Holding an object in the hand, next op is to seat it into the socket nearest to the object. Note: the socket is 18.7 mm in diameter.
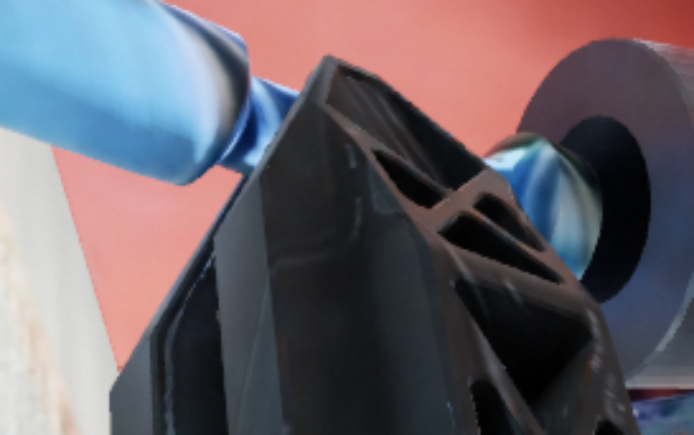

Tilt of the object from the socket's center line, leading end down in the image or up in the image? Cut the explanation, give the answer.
Down

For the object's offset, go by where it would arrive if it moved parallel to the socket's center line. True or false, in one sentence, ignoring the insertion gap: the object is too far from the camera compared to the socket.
True, it is too far from the camera.

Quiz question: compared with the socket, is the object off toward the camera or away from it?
Away from it

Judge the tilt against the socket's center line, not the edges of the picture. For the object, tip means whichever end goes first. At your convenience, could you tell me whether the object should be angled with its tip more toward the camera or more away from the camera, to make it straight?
Toward

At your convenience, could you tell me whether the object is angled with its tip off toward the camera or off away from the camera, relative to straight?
Away

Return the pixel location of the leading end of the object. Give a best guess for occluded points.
(543, 235)

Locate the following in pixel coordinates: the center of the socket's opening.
(592, 210)

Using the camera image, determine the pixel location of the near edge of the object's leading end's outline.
(598, 240)

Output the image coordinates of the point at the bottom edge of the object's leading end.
(520, 320)

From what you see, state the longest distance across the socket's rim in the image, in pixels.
191 px

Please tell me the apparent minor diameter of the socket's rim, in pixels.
111 px

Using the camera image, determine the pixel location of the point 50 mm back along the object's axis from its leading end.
(85, 56)

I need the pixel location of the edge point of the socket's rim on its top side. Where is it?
(599, 114)

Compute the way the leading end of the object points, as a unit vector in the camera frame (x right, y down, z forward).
[0.74, 0.33, 0.58]

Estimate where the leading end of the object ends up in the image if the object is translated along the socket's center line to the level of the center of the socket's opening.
(564, 236)

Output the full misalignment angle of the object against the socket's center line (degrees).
14°
